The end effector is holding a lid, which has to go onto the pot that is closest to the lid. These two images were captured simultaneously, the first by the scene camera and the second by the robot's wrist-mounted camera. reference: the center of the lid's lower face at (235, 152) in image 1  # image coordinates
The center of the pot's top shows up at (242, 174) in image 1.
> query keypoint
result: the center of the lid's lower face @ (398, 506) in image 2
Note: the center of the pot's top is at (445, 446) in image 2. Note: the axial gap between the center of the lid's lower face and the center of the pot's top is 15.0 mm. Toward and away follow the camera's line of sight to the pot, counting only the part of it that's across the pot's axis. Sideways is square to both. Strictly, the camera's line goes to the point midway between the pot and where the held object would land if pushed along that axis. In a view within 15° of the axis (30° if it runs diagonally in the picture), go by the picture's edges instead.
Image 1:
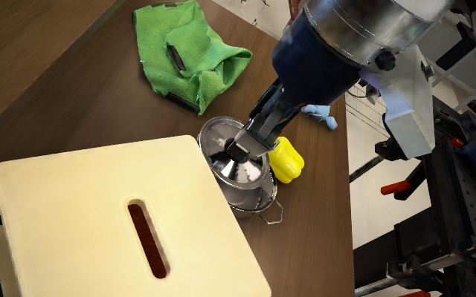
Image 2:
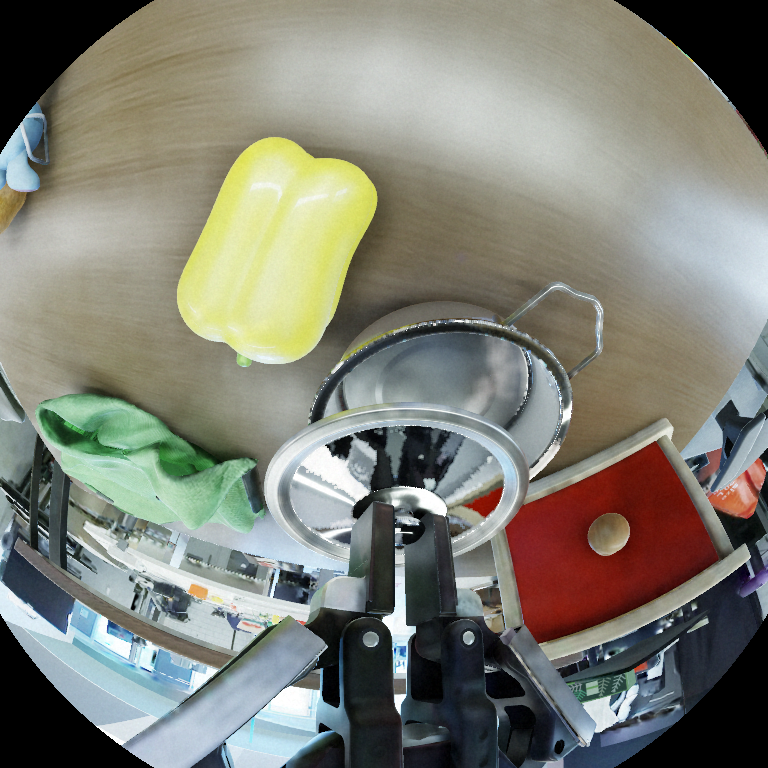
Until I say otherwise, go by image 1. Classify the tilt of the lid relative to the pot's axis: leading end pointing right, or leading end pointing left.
Left

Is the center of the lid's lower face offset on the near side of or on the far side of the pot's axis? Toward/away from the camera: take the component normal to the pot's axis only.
Far side

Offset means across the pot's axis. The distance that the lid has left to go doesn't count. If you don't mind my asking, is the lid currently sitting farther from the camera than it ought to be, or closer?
farther

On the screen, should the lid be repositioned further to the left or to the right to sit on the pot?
It should be repositioned further to the right.

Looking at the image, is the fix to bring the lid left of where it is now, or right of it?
The fix is to bring it right.
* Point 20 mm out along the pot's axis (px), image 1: (250, 165)
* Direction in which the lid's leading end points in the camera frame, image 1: [-0.54, 0.48, 0.69]
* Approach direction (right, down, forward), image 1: [-0.46, 0.55, 0.70]
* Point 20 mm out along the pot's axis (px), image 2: (452, 492)
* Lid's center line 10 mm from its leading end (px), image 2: (399, 529)
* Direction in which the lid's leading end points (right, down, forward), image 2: [-0.02, -0.53, 0.85]
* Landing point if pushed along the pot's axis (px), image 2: (398, 474)
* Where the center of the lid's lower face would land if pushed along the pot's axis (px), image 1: (229, 158)

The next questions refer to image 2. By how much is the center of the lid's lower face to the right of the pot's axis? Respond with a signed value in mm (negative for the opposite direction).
-18.8

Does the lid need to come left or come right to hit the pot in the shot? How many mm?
Right, 18.8 mm
